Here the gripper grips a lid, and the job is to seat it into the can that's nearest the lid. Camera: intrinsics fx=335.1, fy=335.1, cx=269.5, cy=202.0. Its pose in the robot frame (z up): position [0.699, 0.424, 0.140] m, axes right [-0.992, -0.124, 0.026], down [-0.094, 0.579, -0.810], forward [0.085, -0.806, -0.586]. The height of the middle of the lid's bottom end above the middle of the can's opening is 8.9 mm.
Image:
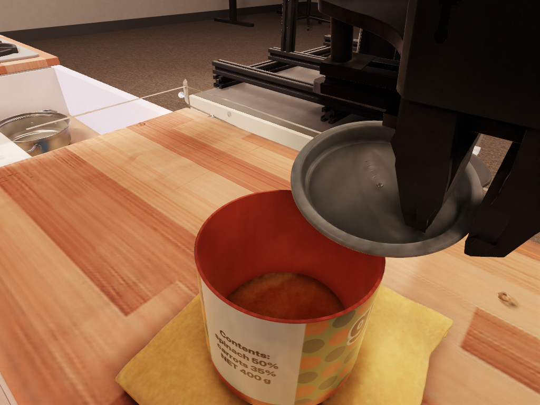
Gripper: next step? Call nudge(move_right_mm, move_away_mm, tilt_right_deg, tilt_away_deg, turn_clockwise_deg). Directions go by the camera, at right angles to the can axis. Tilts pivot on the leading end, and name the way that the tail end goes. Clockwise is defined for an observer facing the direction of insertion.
nudge(-27.7, -28.8, 2, 15, 0)
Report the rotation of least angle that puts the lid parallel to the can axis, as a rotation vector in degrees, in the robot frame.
[14, -4, 0]
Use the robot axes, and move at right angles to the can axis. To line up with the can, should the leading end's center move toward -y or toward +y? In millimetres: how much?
+y, 24.7 mm
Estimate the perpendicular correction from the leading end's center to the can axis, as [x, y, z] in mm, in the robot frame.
[31.5, 24.7, 0.0]
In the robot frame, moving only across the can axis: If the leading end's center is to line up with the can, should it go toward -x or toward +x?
+x
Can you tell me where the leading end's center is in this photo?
[379, 188]
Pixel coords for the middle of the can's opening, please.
[289, 241]
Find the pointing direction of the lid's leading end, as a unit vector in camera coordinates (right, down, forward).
[0.08, 0.65, 0.76]
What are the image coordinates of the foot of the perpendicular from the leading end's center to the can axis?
[290, 221]
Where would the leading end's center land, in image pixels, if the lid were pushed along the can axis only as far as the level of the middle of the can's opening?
[374, 207]
